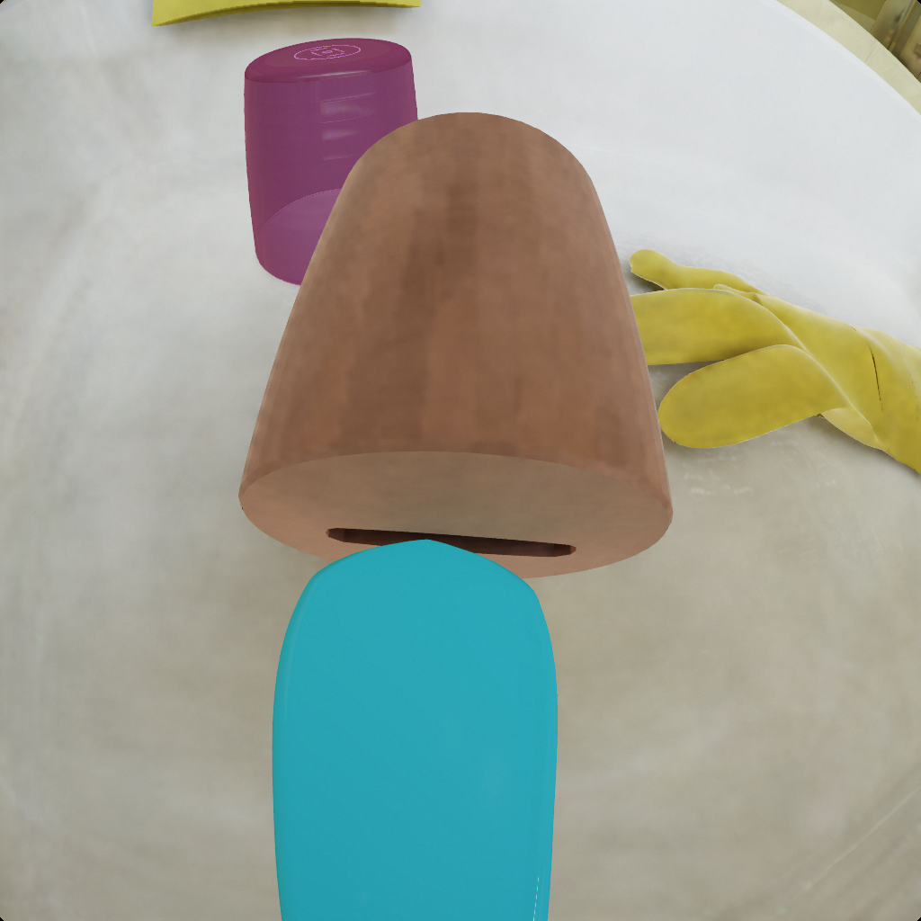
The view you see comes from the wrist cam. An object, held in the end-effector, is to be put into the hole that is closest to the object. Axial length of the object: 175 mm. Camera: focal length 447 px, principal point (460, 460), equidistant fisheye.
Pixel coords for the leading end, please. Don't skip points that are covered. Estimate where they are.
(424, 549)
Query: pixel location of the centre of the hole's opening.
(453, 544)
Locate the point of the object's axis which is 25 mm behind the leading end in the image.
(418, 798)
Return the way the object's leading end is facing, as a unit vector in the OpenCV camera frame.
[-0.01, -0.76, 0.65]
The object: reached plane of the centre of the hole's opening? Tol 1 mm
yes
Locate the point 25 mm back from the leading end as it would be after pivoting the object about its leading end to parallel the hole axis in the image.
(411, 786)
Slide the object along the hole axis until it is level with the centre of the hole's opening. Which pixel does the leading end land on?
(425, 541)
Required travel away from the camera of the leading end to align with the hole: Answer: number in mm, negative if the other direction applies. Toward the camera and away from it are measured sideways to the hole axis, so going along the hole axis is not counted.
0.3
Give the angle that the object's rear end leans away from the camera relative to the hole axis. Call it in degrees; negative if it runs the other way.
-16
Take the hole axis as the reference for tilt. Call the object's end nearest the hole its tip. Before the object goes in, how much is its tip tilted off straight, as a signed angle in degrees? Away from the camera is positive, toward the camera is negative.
+16°
